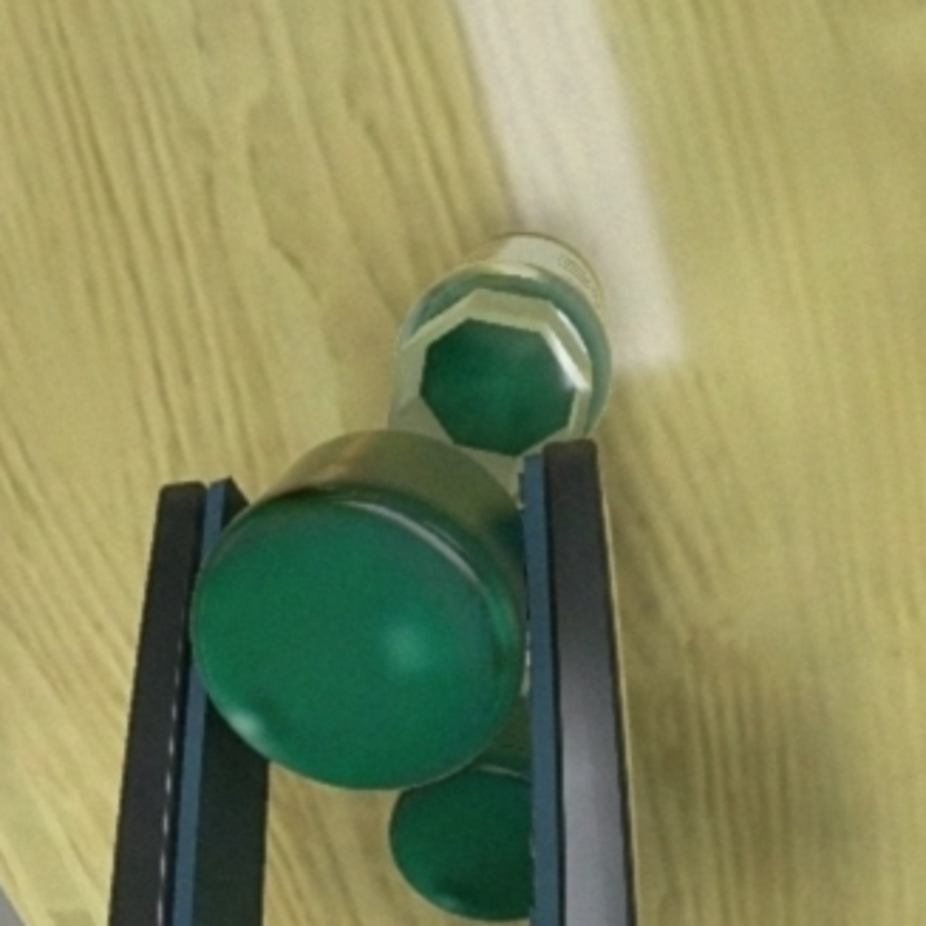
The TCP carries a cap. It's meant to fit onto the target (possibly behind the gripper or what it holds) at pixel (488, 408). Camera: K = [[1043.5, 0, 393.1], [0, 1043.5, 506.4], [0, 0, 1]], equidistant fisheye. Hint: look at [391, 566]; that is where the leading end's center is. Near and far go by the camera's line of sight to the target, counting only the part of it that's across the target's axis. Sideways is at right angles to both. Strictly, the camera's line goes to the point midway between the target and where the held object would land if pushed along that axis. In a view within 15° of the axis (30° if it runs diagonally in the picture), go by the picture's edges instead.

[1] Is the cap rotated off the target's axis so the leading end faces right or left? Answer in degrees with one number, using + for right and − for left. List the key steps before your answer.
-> Leading end at [391, 566]
20 mm back along its center line: [356, 641]
If it were straight, that would be at [356, 641]
The difference has a component of 0.7 px left
At about 9.73 px/mm, that's 0.7 / 9.73 = 0.1 mm
Its back end leans asin(0.1 / 20) = 0° that way
Answer: 0

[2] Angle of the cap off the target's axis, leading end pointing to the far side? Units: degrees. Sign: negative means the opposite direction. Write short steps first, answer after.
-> Leading end at [391, 566]
20 mm back along its center line: [356, 641]
If it were straight, that would be at [356, 641]
The difference has a component of 0.0 px to the near side
At about 8.44 px/mm, that's 0.0 / 8.44 = 0.0 mm
Its back end leans asin(0.0 / 20) = 0° that way
Answer: 0

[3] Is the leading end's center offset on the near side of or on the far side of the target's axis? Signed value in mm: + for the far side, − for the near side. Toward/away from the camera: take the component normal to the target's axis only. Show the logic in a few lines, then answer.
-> Leading end at [391, 566], target at [488, 408]
Gap along the axis ≈ 25.2 mm
Pushed straight on, it lands at [423, 498]
Its miss has a component of 108.1 px to the far side
Scale that way ≈ 6.8 px/mm
Offset = 108.1 / 6.8 = 15.9 mm
Answer: 15.9
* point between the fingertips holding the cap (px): [386, 503]
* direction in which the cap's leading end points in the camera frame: [0.18, -0.33, 0.93]
